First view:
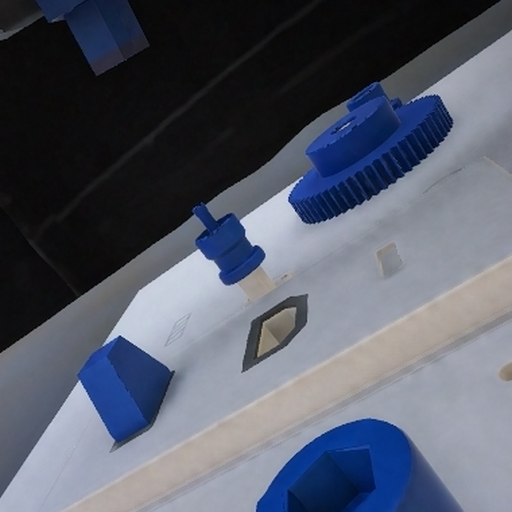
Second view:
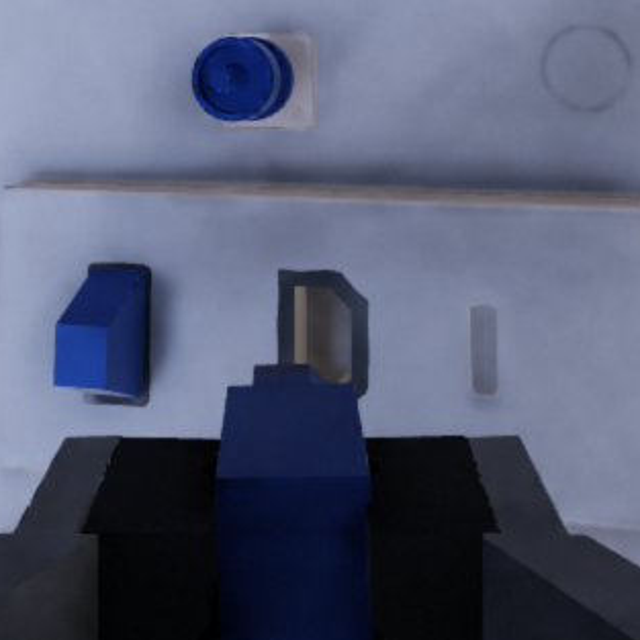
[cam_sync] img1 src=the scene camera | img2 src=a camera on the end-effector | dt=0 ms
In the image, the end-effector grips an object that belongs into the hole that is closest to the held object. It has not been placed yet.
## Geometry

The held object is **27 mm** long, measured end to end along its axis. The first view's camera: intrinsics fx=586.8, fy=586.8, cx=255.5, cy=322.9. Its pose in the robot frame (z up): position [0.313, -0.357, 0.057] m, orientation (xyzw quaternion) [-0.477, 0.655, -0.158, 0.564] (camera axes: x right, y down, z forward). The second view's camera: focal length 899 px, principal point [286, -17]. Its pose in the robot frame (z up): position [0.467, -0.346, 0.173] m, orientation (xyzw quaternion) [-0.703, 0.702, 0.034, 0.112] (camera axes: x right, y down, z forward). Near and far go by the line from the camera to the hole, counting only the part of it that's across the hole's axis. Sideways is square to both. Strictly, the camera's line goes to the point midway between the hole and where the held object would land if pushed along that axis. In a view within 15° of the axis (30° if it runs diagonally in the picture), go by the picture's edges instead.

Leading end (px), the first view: [125, 60]
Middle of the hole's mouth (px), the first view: [276, 326]
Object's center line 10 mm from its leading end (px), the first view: [96, 4]
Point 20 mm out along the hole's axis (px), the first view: [218, 252]
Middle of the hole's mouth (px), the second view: [322, 342]
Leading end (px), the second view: [293, 441]
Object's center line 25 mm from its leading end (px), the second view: [293, 597]
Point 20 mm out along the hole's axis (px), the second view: [299, 379]
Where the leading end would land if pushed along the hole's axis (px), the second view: [361, 309]
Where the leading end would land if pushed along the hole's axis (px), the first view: [303, 299]
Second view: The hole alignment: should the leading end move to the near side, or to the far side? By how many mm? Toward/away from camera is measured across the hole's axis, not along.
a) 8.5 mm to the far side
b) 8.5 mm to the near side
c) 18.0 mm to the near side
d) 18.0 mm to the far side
a
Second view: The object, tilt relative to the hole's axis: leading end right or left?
Left
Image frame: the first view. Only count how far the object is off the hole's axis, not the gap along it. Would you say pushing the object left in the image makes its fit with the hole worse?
No
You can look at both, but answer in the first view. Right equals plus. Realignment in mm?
-8.2 mm
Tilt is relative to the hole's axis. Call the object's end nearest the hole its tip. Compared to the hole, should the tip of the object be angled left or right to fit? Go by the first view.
Right.
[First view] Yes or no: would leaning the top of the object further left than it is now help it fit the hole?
yes
